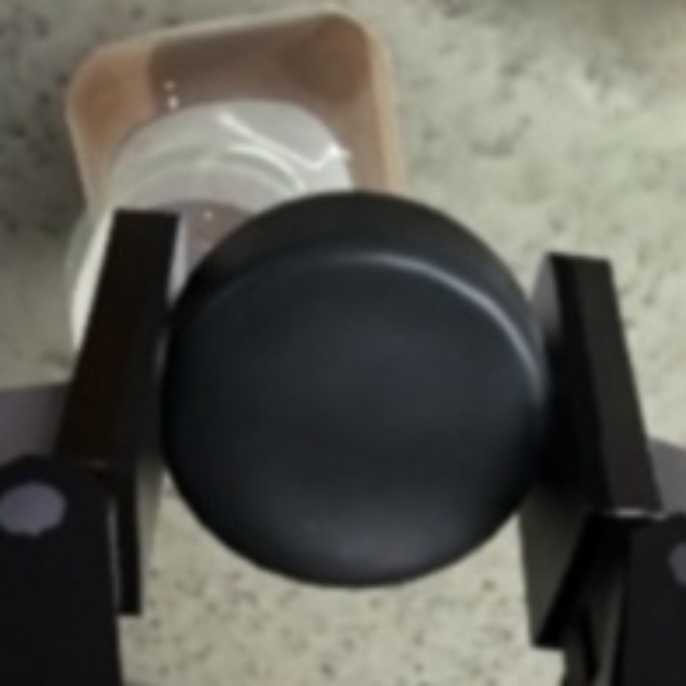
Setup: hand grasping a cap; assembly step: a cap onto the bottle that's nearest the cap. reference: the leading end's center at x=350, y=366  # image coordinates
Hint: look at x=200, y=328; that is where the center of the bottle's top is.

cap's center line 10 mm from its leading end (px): x=353, y=406
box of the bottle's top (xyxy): [71, 202, 329, 445]
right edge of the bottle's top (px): x=328, y=344
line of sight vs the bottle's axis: 17°
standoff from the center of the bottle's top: 14.7 mm
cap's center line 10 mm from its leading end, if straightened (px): x=353, y=397
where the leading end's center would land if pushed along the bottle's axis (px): x=347, y=328
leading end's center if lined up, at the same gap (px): x=187, y=366

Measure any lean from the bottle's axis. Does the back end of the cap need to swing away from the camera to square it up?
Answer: No
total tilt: 6°
